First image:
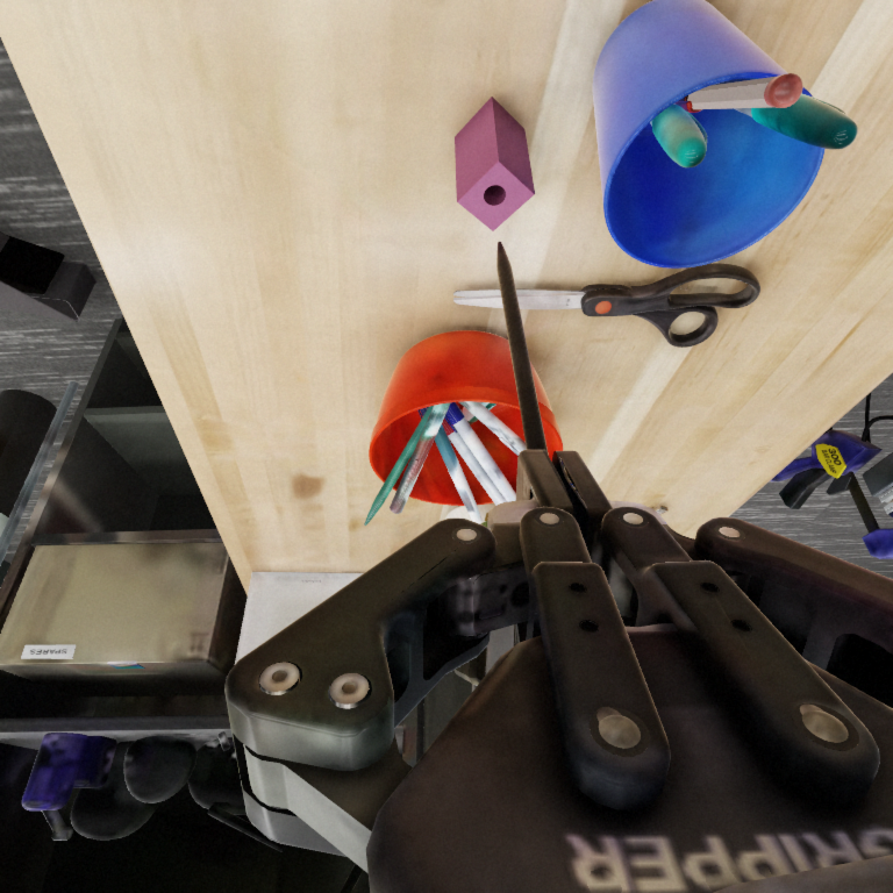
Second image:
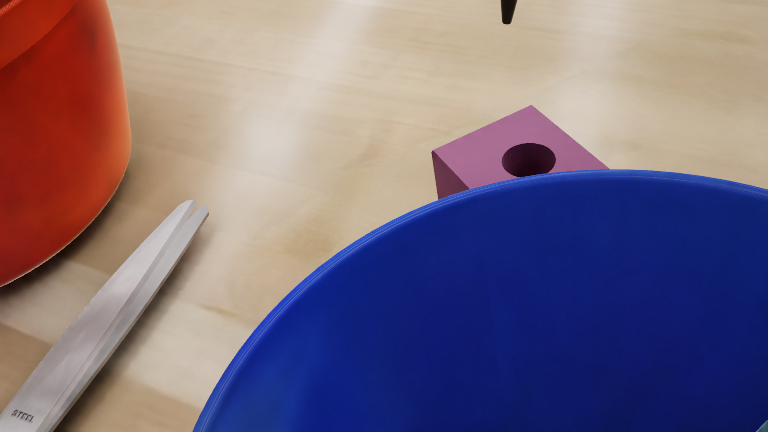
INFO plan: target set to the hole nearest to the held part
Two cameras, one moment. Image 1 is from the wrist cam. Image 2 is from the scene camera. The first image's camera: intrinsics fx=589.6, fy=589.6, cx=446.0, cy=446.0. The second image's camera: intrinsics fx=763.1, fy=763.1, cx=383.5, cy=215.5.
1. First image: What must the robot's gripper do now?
Tilt the held part's rear end 2.5° to the left and 7.2° away from the viewer, pivoting on its leading end. Shift the held part 3.0 mm toward the viewer. Then slide it straight in.
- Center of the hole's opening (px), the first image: x=494, y=195
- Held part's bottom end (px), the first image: x=499, y=242
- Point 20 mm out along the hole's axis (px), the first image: x=497, y=221
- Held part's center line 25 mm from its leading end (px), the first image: x=505, y=274
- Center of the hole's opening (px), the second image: x=528, y=160
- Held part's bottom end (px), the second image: x=506, y=21
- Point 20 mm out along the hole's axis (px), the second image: x=526, y=75
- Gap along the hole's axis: 31.0 mm
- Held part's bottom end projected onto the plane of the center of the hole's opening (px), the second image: x=513, y=160
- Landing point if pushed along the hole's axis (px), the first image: x=495, y=201
